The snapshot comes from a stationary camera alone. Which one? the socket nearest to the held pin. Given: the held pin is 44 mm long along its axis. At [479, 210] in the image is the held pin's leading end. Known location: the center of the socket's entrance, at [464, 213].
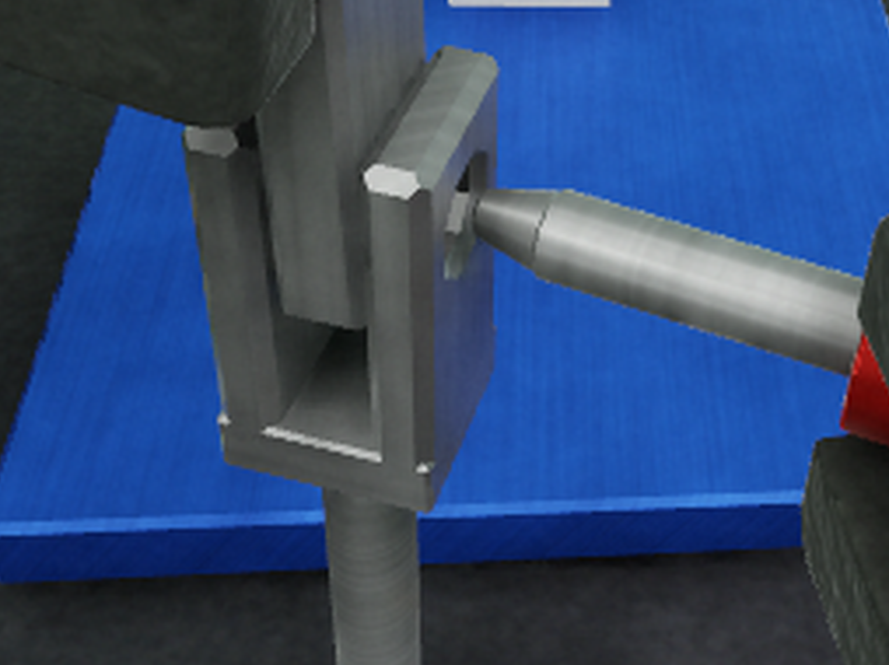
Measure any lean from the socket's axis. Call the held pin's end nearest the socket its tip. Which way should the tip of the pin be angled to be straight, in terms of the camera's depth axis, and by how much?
Toward the camera, 5°
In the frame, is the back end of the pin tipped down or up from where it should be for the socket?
down
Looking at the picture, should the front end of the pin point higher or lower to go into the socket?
lower
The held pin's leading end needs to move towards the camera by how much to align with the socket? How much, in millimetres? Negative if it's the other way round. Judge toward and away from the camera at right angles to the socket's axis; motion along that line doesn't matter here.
0
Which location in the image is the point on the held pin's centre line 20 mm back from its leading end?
[835, 321]
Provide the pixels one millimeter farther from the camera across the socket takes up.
4.6
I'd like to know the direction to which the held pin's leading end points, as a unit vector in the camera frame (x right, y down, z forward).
[-0.94, -0.27, 0.19]
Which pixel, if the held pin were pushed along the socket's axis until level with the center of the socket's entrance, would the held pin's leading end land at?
[466, 207]
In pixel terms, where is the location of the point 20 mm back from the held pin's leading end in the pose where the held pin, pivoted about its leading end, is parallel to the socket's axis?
[843, 296]
